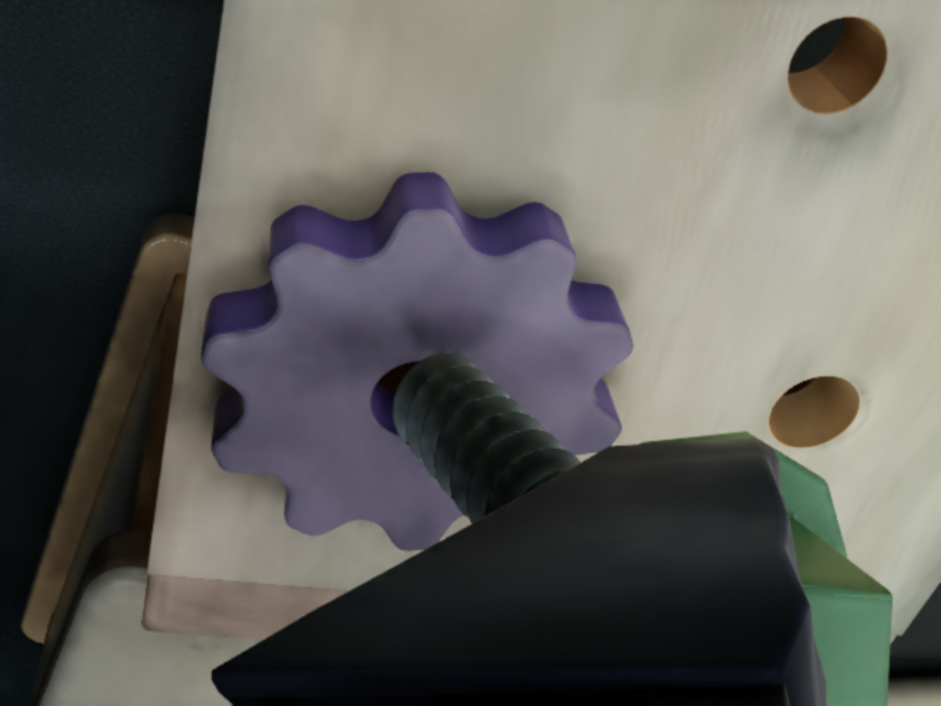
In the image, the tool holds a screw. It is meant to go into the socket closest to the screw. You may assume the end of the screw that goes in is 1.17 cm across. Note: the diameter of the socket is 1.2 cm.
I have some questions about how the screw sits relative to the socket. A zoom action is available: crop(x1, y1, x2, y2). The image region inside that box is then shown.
crop(170, 186, 690, 706)
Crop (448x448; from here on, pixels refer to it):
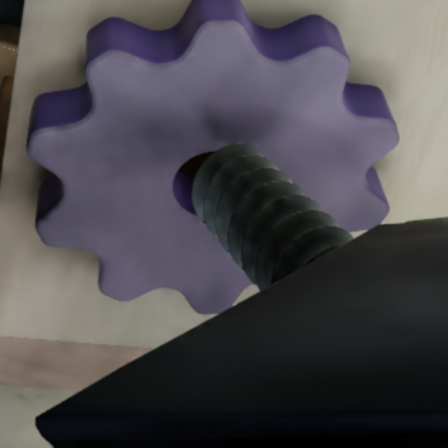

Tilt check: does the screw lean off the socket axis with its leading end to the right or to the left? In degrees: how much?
18 degrees left

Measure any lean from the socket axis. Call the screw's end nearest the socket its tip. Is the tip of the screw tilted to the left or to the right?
The tip is tilted to the left.
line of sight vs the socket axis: 39 degrees
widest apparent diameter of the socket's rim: 85 px
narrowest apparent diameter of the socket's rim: 65 px
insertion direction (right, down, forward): [-0.12, -0.59, 0.80]
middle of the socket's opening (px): [215, 185]
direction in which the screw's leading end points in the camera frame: [-0.41, -0.37, 0.84]

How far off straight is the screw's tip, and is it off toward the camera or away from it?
11°, away from the camera

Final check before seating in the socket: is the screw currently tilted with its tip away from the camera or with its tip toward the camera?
It is tilted with its tip 11° away from the camera.
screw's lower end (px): [228, 177]
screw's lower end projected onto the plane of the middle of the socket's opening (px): [222, 143]
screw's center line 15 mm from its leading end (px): [276, 228]

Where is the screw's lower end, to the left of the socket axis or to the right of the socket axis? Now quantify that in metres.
0.0019 m right

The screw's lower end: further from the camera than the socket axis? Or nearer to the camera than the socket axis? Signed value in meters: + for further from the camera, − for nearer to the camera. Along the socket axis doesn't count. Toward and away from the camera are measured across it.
-0.0073

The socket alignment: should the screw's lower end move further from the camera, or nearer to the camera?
further
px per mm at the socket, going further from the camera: 5.5
